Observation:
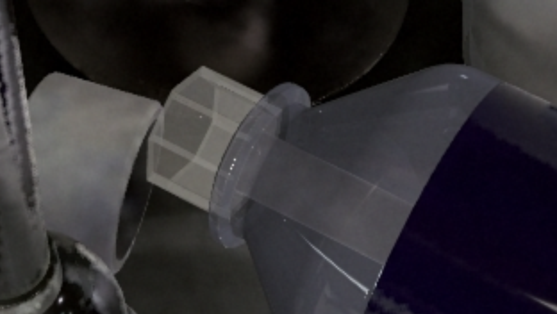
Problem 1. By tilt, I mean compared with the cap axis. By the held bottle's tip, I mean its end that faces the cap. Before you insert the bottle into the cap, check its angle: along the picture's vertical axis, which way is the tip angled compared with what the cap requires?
Up

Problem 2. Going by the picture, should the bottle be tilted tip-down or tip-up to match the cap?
tip-down

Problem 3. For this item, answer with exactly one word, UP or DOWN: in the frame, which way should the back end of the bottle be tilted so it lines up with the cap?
UP

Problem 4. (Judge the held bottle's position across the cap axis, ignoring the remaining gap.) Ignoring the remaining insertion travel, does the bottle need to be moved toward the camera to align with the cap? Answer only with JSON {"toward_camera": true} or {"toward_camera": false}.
{"toward_camera": true}

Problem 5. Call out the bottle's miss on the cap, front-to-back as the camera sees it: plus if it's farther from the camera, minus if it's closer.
+4 mm

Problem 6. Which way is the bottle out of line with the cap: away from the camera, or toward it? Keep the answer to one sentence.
It is out of line away from the camera.

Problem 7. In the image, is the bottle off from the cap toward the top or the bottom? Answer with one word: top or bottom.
top

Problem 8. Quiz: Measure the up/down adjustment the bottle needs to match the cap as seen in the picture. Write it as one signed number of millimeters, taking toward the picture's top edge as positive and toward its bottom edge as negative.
-10 mm

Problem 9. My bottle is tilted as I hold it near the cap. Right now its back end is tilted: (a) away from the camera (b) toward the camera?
b

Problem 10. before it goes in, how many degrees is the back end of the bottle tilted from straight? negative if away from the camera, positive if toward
+17.1°

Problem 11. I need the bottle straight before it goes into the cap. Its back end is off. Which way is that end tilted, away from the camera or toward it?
Toward the camera.
